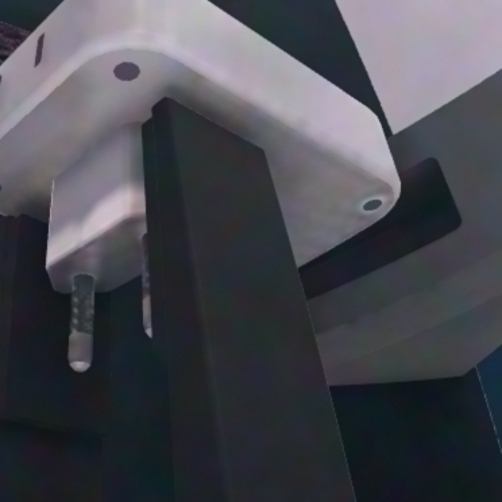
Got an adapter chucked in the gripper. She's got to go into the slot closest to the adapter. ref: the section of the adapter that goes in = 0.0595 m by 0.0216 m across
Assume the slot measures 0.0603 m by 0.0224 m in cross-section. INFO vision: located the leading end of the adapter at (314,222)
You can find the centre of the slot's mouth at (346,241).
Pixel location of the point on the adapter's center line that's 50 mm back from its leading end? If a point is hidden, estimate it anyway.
(161,148)
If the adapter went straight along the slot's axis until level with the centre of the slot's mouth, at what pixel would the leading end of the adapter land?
(341,238)
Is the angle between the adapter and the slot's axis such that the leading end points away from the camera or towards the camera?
towards
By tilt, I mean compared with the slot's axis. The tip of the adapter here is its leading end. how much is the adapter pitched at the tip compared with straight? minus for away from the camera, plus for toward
+11°
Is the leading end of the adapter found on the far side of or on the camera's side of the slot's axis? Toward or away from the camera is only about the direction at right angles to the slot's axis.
far side
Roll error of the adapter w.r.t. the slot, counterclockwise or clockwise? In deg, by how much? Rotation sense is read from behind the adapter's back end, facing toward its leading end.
0°
